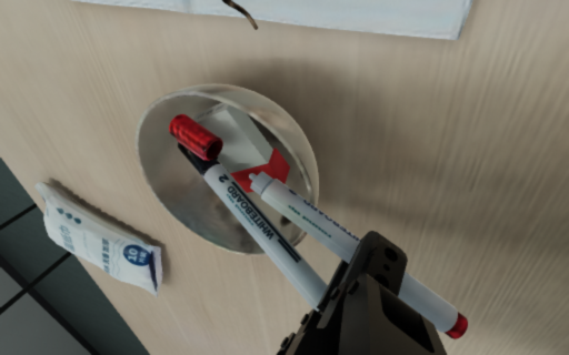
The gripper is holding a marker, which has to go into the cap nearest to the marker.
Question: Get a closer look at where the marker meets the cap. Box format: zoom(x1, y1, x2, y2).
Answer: zoom(200, 90, 330, 220)
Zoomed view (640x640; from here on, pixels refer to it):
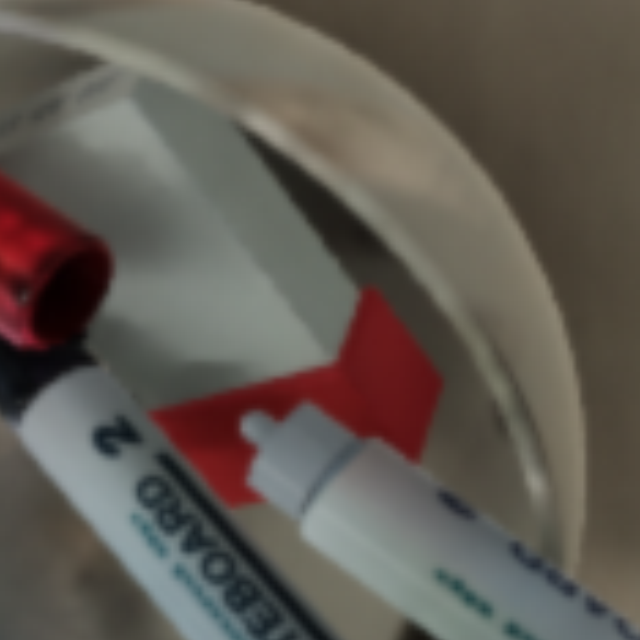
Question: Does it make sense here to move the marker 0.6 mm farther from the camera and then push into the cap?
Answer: No. Swing the marker's back end 7.0° closer to the camera, pivoting on its leading end. Then make that move, and slide it straight in.
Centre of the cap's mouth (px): (72, 295)
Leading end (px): (244, 417)
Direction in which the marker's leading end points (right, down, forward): [-0.80, -0.58, 0.17]
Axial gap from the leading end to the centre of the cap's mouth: 26.7 mm
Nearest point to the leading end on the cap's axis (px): (247, 416)
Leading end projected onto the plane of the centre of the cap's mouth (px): (68, 296)
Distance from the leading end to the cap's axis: 0.7 mm
